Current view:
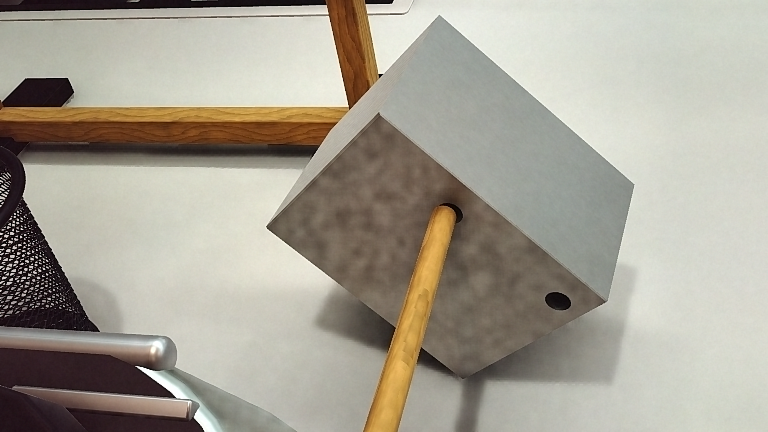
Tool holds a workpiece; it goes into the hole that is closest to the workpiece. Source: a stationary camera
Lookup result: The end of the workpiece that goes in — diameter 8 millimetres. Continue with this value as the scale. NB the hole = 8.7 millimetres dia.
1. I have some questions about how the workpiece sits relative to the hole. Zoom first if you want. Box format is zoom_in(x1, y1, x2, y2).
zoom_in(390, 180, 500, 290)
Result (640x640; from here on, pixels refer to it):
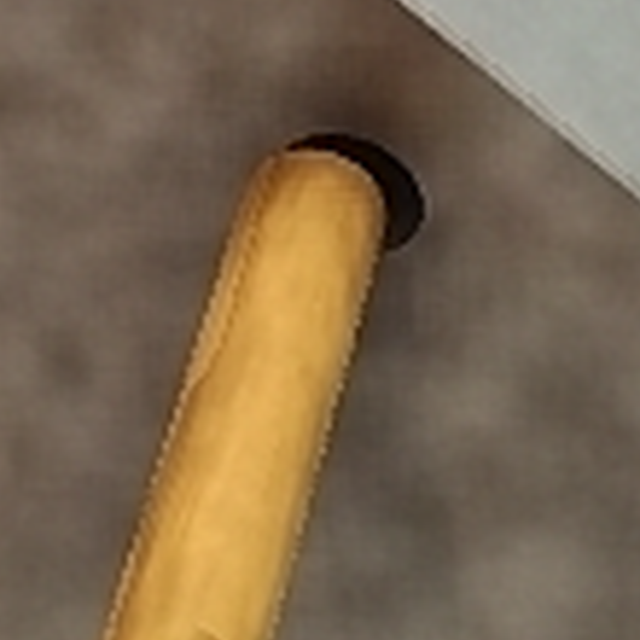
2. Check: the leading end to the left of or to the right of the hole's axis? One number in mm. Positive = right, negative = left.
-1.5
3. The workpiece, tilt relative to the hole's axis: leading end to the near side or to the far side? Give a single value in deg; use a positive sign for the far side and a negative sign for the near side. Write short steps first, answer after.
Leading end at (319, 195)
30 mm back along its center line: (219, 531)
If it were straight, that would be at (148, 566)
The difference has a component of 54.8 px to the near side
At about 12.71 px/mm, that's 54.8 / 12.71 = 4.3 mm
Its rear end leans asin(4.3 / 30) = 8° that way, so its leading end points to the far side
=> 8
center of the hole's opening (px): (348, 194)
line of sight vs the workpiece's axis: 37°
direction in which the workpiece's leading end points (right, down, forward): [0.23, -0.58, 0.79]
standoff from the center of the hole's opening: 1.7 mm
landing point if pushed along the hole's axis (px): (328, 175)
